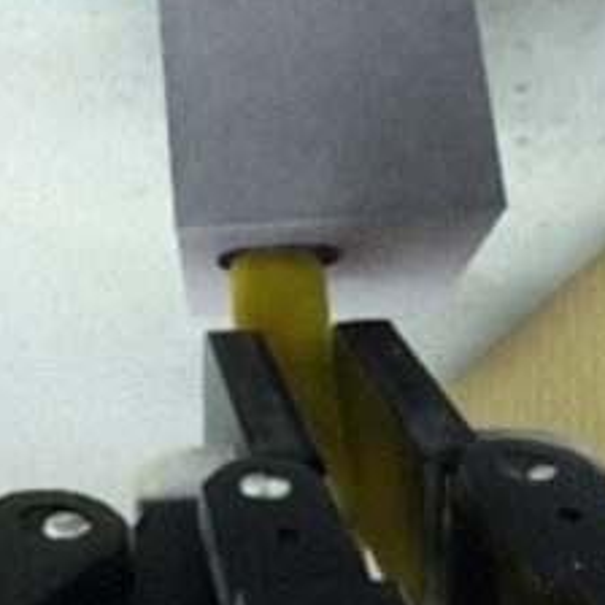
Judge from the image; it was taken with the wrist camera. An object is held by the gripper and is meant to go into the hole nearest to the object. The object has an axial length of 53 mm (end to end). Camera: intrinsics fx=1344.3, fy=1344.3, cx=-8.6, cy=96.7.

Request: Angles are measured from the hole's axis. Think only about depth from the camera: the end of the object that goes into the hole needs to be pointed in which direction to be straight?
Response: Toward the camera
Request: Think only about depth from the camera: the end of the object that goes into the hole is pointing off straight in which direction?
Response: Away from the camera
